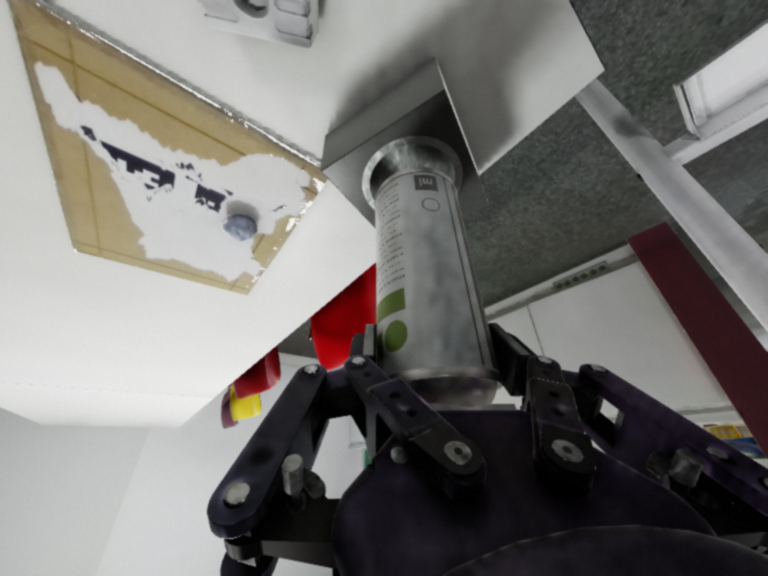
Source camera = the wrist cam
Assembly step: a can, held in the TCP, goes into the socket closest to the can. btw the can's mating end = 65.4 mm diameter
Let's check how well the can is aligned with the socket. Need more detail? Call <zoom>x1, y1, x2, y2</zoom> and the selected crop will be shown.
<zoom>270, 50, 700, 480</zoom>
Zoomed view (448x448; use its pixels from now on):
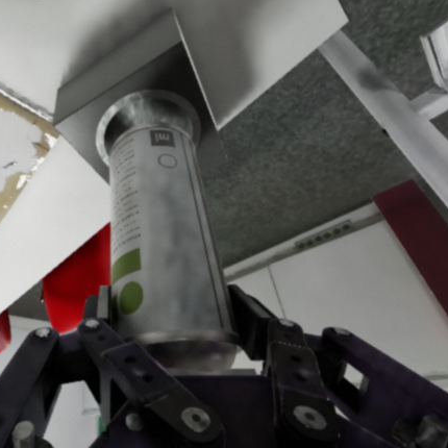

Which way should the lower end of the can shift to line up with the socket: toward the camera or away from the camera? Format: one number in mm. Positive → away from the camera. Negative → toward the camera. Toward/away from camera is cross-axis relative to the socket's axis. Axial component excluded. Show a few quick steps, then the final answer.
Leading end at [151, 160], socket at [147, 140]
Gap along the axis ≈ 18.6 mm
Pushed straight in, it lands at [149, 144]
Its miss has a component of 3.4 px away from the camera
Scale that way ≈ 1.04 px/mm
Offset = 3.4 / 1.04 = 3.3 mm
Final answer: -3.3

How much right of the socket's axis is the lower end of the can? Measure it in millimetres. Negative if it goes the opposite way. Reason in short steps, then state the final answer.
Leading end at [151, 160], socket at [147, 140]
Gap along the axis ≈ 18.6 mm
Pushed straight in, it lands at [149, 144]
Its miss has a component of 1.1 px right
Scale that way ≈ 1.27 px/mm
Offset = 1.1 / 1.27 = 0.9 mm
Final answer: 0.9

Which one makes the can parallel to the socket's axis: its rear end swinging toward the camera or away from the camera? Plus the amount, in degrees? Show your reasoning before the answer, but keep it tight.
If it were straight, the can would be seen about 42° from end-on
It's seen about 42° from end-on
Its rear end leans 42 - 42 = 0°
Final answer: 0°

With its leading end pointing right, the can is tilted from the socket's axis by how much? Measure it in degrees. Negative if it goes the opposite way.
0

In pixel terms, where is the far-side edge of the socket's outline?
[152, 172]

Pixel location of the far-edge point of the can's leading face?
[155, 189]

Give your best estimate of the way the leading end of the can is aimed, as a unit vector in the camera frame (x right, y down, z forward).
[-0.02, -0.85, 0.52]

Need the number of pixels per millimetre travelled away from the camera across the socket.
1.0
